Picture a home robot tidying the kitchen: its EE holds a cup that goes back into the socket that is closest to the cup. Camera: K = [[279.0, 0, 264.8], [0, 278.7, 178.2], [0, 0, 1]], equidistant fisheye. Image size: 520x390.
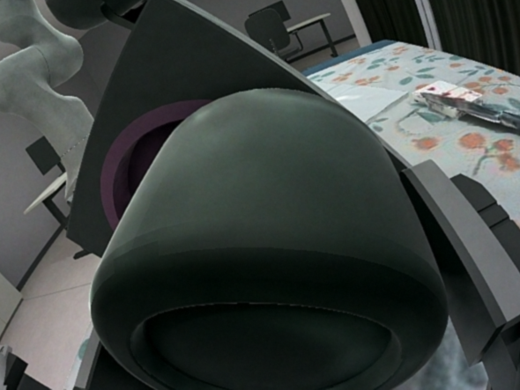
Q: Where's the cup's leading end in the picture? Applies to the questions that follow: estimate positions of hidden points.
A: [272, 218]
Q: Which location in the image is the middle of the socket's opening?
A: [210, 220]
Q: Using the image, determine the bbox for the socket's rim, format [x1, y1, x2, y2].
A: [112, 117, 317, 285]
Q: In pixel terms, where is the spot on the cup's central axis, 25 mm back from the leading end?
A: [270, 280]
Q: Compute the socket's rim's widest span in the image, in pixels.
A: 208 px
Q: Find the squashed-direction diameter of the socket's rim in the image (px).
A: 165 px
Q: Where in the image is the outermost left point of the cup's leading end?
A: [150, 198]
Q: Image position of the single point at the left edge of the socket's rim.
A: [114, 205]
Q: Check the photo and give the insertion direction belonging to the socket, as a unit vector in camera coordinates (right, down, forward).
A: [0.00, -0.51, 0.86]
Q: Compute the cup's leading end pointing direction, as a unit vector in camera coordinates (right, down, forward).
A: [0.05, -0.46, 0.89]
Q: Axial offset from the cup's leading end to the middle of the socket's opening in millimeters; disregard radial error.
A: 13.6 mm
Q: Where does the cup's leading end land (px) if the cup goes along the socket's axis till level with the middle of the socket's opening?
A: [271, 193]
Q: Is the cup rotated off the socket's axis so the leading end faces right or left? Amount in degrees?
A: Right, 3°
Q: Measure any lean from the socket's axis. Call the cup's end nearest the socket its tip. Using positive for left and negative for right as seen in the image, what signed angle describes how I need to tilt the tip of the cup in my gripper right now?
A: 3°
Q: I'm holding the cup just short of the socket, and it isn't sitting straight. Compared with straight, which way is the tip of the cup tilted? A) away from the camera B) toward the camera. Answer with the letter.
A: A
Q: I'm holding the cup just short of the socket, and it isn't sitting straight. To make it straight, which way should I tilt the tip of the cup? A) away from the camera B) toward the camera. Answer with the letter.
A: B
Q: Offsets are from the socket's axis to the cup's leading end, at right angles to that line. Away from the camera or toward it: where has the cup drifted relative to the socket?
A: Toward it
